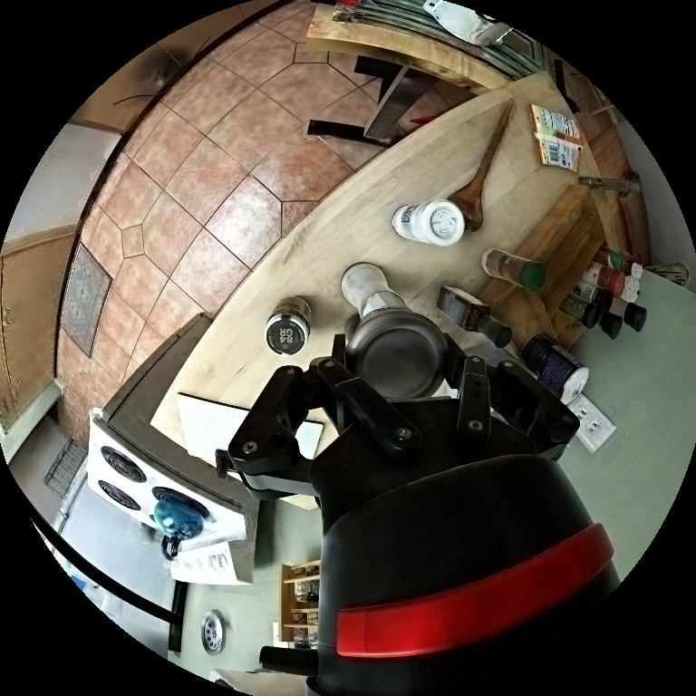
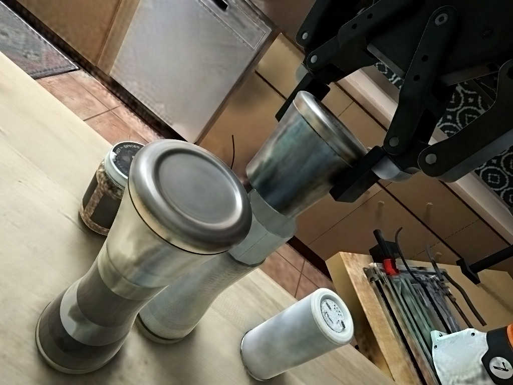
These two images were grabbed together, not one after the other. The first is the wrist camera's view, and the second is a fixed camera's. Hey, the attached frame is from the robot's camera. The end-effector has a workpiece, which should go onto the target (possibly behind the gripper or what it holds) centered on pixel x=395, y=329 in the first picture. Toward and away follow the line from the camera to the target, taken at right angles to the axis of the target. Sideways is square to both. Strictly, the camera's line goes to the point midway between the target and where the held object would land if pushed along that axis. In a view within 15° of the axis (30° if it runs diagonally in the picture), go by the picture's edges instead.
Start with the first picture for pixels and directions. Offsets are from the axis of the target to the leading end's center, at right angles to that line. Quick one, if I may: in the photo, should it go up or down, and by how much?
Up, 3 mm
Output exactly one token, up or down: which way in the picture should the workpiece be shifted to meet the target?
up
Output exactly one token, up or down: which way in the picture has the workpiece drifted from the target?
down
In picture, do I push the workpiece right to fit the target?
Yes
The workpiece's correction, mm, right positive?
11 mm
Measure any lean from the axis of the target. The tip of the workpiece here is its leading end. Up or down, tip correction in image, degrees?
Up 9°
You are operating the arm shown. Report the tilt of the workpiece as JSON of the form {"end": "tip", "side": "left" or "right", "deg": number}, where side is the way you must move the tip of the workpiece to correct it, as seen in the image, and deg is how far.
{"end": "tip", "side": "left", "deg": 6}
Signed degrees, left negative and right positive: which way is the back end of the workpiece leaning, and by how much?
-6°
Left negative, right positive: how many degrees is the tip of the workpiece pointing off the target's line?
6°
